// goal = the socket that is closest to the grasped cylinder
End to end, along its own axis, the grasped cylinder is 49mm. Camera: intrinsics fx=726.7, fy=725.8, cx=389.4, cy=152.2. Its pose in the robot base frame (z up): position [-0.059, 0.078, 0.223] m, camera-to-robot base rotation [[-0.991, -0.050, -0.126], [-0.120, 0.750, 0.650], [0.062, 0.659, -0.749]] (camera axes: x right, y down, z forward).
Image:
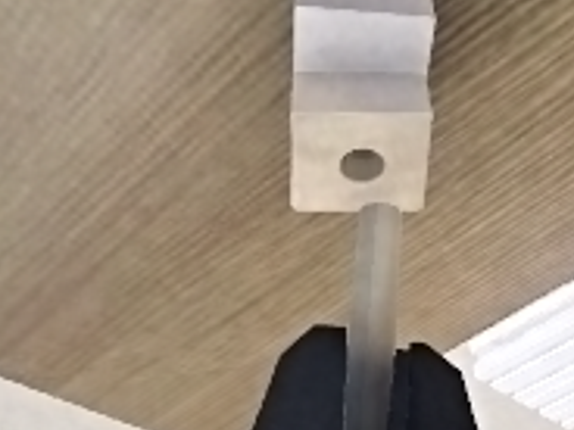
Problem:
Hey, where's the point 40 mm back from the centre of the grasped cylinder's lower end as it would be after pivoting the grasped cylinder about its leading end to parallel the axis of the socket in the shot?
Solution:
(393, 386)
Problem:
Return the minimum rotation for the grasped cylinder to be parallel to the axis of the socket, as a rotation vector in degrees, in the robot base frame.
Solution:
[17, -5, 0]
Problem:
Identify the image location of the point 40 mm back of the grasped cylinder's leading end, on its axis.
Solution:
(366, 411)
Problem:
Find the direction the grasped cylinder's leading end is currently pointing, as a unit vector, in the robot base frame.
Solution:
[-0.08, -0.29, -0.95]
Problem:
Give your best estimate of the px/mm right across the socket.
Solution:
4.6
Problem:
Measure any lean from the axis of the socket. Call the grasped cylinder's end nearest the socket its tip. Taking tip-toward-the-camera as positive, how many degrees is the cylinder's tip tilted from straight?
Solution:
16 degrees
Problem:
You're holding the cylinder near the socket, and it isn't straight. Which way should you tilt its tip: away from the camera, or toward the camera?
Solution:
away
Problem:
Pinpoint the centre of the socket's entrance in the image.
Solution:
(362, 166)
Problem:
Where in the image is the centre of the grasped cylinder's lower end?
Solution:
(381, 212)
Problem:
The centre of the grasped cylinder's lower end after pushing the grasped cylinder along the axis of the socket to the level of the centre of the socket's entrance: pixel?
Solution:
(377, 168)
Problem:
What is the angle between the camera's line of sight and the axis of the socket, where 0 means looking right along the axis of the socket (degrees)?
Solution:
42 degrees
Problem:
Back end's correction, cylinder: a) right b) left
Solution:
a
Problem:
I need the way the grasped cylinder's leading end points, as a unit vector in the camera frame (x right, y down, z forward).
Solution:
[0.06, -0.84, 0.53]
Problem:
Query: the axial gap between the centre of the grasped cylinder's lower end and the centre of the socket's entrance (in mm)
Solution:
13 mm
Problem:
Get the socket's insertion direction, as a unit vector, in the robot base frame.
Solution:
[0.00, 0.00, -1.00]
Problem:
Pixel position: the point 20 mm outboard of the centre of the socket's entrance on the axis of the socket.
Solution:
(365, 233)
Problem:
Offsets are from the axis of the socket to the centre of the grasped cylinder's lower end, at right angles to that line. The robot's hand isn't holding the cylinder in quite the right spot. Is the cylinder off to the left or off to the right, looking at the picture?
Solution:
It's off to the right.
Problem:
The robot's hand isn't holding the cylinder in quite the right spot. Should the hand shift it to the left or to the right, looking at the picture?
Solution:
It should shift it to the left.
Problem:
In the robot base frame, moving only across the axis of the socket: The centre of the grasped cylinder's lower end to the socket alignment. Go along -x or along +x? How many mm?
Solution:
+x, 3 mm
